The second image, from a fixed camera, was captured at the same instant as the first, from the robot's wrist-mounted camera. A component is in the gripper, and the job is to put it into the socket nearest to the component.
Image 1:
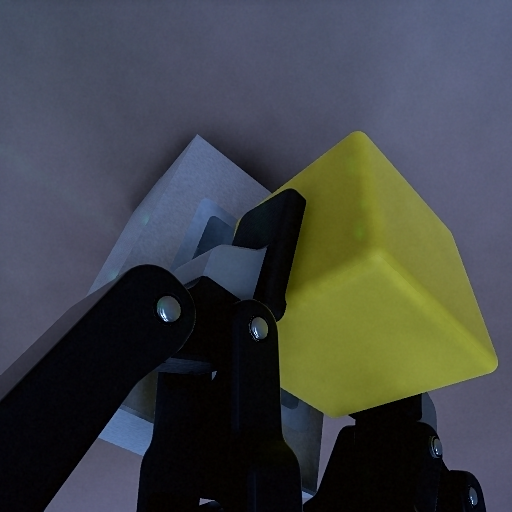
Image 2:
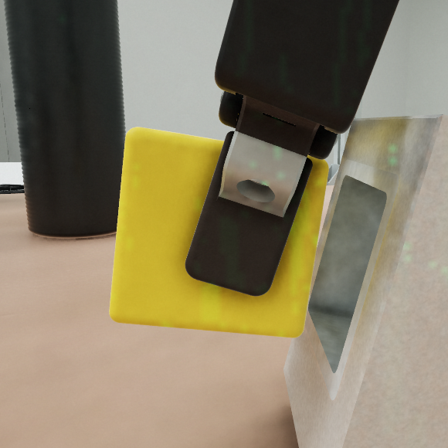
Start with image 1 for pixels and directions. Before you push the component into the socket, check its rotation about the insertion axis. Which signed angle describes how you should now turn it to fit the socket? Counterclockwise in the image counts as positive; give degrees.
-1.6°
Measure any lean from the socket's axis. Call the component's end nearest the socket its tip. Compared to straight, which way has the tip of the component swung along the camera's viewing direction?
Toward the camera
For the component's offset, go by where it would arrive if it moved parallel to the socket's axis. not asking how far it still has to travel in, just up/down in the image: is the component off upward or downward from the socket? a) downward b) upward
a
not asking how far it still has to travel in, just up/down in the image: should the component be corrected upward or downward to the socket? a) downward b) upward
b
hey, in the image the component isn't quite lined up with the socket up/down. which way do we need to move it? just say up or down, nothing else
up
